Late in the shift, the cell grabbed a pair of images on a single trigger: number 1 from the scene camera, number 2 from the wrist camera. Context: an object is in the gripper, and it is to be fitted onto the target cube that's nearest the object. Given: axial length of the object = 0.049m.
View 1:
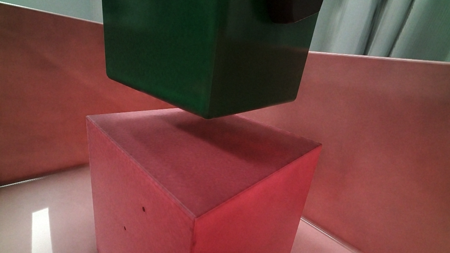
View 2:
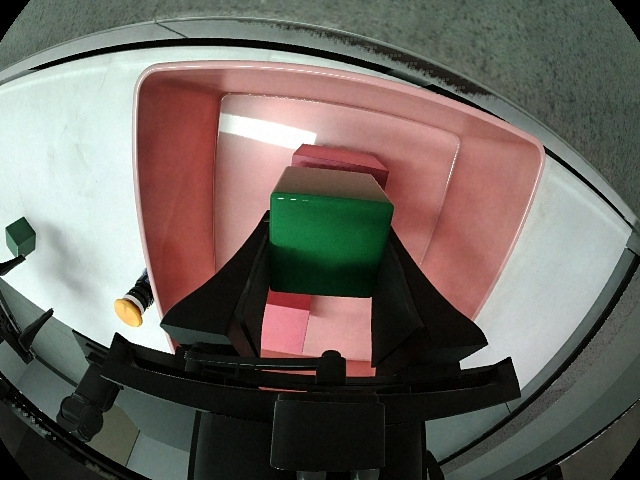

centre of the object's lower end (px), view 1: (206, 91)
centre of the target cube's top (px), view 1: (208, 129)
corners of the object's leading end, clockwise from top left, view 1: (104, 78), (206, 79), (296, 102), (207, 123)
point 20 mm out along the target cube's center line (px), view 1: (215, 70)
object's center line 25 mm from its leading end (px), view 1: (215, 13)
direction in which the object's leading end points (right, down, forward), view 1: [-0.14, 0.93, 0.33]
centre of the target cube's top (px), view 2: (333, 207)
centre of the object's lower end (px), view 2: (325, 209)
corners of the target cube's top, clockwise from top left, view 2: (292, 153), (389, 170), (367, 254), (281, 241)
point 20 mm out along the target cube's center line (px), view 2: (334, 219)
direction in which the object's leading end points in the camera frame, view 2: [0.00, -0.48, 0.88]
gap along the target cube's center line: 12.1 mm
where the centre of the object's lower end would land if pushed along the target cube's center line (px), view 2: (325, 202)
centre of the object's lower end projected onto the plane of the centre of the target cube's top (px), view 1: (202, 123)
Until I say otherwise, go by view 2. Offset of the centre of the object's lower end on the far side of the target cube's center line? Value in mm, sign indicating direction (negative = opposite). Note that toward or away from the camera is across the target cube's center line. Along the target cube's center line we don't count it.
-3.4
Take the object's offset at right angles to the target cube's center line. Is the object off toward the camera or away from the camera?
toward the camera
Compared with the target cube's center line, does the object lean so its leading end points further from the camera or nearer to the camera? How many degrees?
nearer, 2°
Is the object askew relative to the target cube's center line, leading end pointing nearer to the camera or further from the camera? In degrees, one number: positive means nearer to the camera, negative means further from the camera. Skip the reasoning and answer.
2
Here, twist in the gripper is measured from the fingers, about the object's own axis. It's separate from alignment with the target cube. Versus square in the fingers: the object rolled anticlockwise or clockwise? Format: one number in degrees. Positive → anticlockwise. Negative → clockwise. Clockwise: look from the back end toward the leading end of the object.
0
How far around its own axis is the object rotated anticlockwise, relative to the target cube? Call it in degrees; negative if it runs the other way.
4
